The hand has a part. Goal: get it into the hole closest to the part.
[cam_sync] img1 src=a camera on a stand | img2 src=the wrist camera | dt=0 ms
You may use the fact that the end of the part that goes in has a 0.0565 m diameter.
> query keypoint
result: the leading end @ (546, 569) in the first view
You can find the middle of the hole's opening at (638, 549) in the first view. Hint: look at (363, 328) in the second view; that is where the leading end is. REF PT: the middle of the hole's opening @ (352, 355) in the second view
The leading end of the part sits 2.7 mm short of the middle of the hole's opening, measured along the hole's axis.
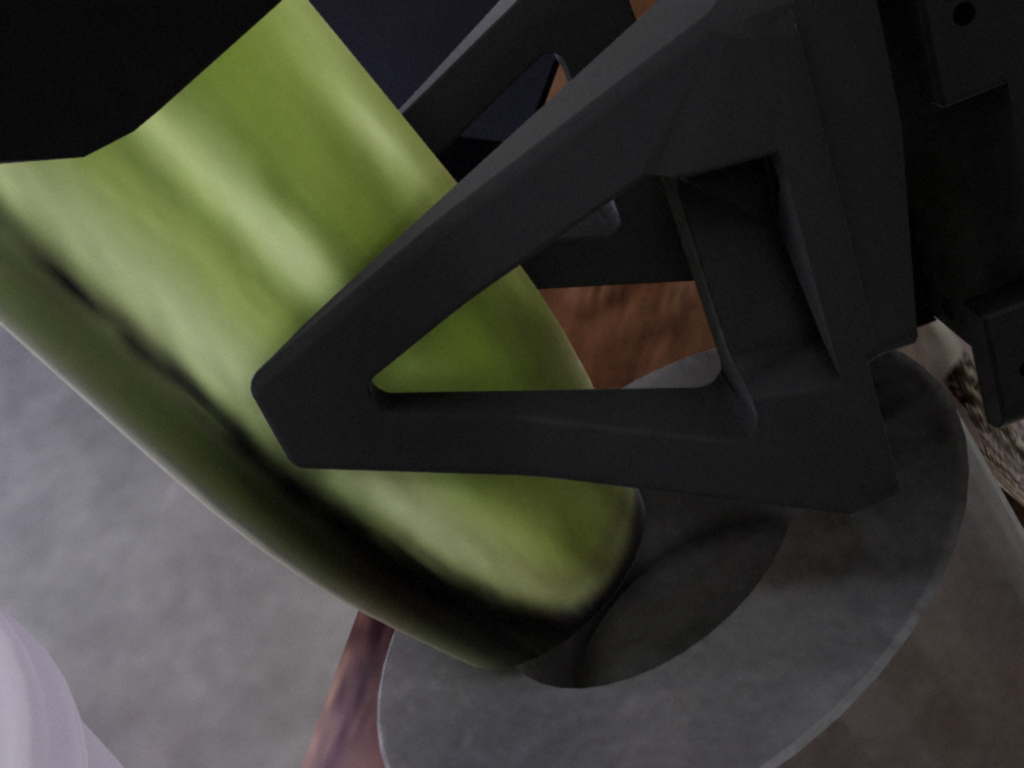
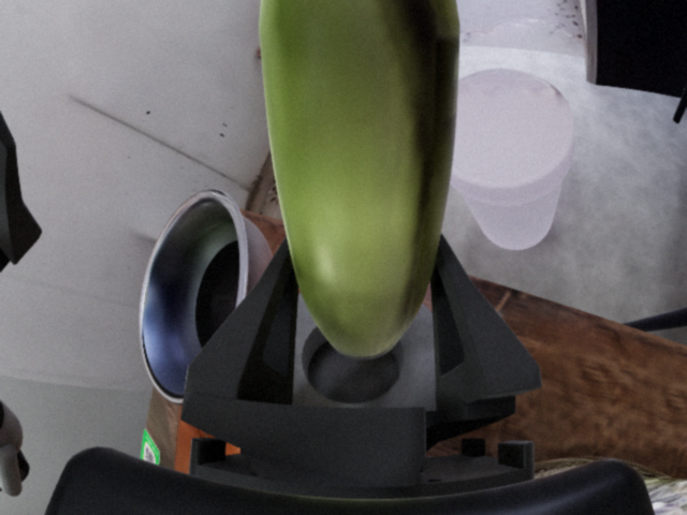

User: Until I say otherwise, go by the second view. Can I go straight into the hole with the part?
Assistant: Not yet. Tilt the part's tail end 3° to the near side, pivoting on its leading end. Move the part 6.4 mm left and 16.5 mm to the near side. Then slide it straight in.
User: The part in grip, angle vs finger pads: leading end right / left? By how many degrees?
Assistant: Left, 1°
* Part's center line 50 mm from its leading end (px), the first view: (364, 378)
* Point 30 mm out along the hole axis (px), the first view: (544, 427)
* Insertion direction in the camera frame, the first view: [0.56, 0.73, 0.40]
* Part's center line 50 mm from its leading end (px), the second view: (363, 268)
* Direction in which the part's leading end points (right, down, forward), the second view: [0.05, 0.73, 0.68]
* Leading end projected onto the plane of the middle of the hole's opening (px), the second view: (363, 330)
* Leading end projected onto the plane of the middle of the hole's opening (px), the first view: (554, 579)
